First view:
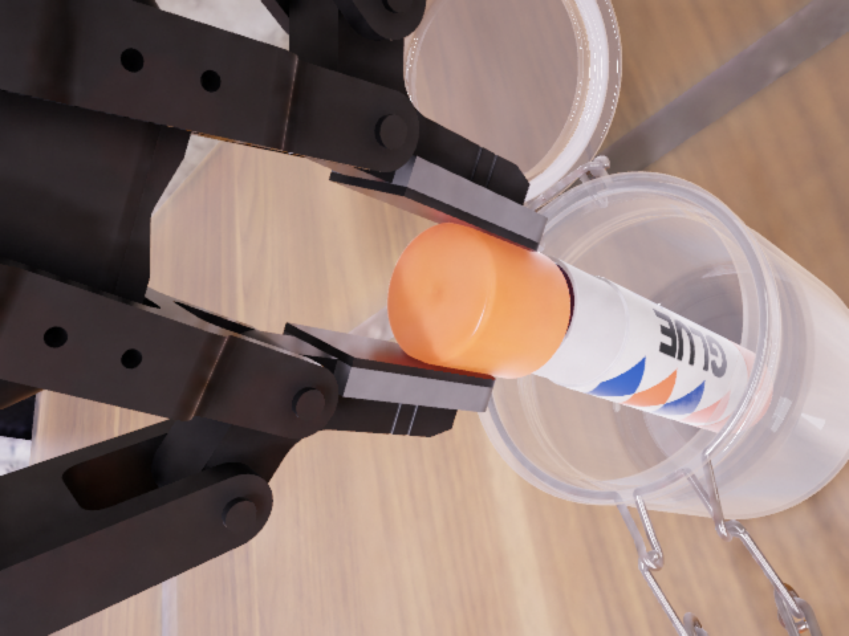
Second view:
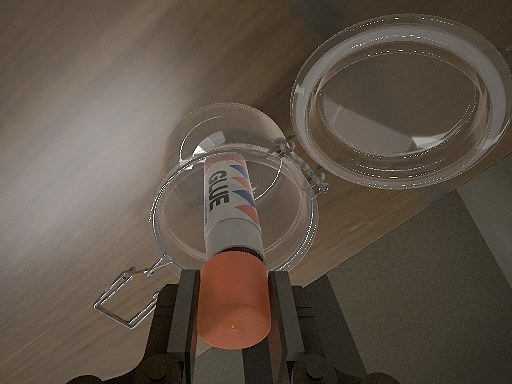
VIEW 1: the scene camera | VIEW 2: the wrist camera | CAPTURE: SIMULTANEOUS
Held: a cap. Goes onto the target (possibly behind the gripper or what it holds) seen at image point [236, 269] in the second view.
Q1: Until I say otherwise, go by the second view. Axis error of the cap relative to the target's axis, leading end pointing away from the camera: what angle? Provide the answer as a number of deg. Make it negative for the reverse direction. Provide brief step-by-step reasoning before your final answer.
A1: Leading end at (233, 275)
20 mm back along its center line: (233, 316)
If it were straight, that would be at (237, 313)
The difference has a component of 2.8 px away from the camera
At about 1.96 px/mm, that's 2.8 / 1.96 = 1.4 mm
Its rear end leans asin(1.4 / 20) = 4° that way, so its leading end points toward the camera
Answer: -4
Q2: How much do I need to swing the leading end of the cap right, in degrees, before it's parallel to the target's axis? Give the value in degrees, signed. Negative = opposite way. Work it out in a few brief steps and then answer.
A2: Leading end at (233, 275)
20 mm back along its center line: (233, 316)
If it were straight, that would be at (237, 313)
The difference has a component of 3.9 px left
At about 2.78 px/mm, that's 3.9 / 2.78 = 1.4 mm
Its rear end leans asin(1.4 / 20) = 4° that way, so its leading end points right
Answer: -4
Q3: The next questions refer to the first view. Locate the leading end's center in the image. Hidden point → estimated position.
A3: (514, 313)
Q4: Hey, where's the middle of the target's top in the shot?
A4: (528, 310)
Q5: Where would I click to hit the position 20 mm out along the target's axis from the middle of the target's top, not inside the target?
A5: (464, 285)
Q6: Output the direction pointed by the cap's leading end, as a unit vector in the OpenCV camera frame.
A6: [0.68, 0.16, 0.72]
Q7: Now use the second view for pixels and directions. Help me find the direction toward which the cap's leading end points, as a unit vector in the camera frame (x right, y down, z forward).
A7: [-0.05, -0.56, 0.83]
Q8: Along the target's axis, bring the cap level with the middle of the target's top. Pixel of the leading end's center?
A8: (233, 269)
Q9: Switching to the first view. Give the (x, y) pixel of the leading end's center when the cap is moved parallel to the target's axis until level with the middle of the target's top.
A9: (525, 317)
